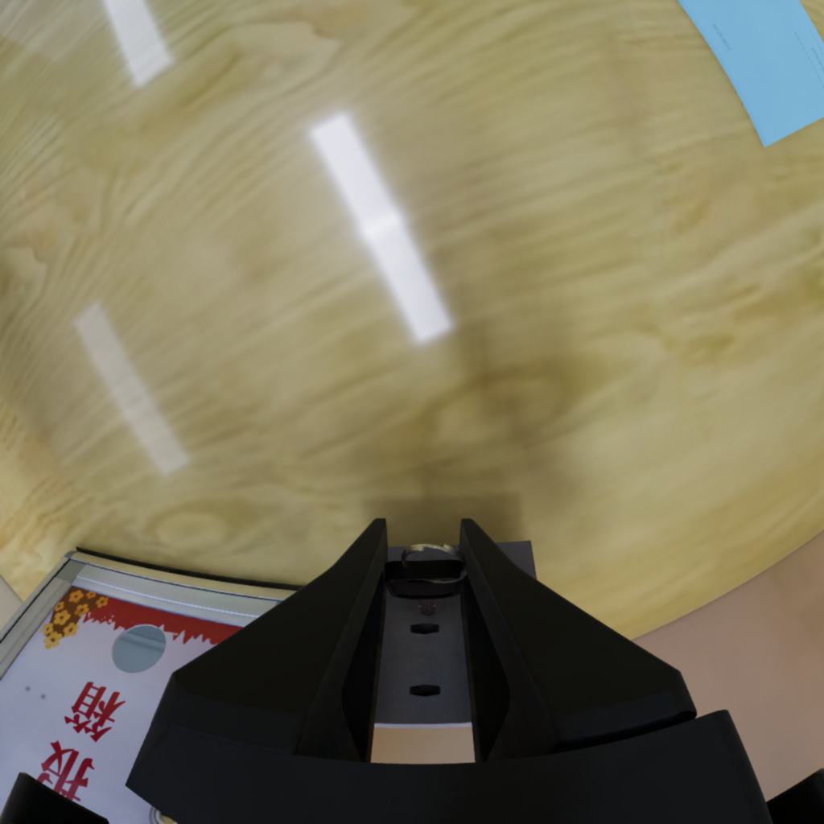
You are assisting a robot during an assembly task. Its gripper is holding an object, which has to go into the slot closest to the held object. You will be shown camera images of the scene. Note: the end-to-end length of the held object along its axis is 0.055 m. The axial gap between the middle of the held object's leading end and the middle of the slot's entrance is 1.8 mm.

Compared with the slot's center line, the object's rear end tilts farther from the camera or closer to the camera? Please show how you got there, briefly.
If it were straight, the object would be seen about 18° from end-on
It's seen about 16° from end-on
Its rear end leans 18 - 16 = 2° closer to the camera, so its leading end points farther from the camera
=> closer

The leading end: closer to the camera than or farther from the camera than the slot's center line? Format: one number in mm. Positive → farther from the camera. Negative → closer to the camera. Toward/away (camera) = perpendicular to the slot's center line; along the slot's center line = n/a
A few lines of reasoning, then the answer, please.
Leading end at (428, 614), slot at (424, 628)
Gap along the axis ≈ 1.8 mm
Pushed straight in, it lands at (428, 615)
Its miss has a component of 12.2 px farther from the camera
Scale that way ≈ 2.65 px/mm
Offset = 12.2 / 2.65 = 4.6 mm
=> 4.6

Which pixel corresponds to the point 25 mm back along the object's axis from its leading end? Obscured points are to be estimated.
(425, 591)

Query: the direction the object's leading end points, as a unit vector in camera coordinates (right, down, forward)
[0.06, 0.69, 0.72]

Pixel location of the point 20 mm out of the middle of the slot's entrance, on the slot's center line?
(422, 611)

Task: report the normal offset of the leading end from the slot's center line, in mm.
4.9
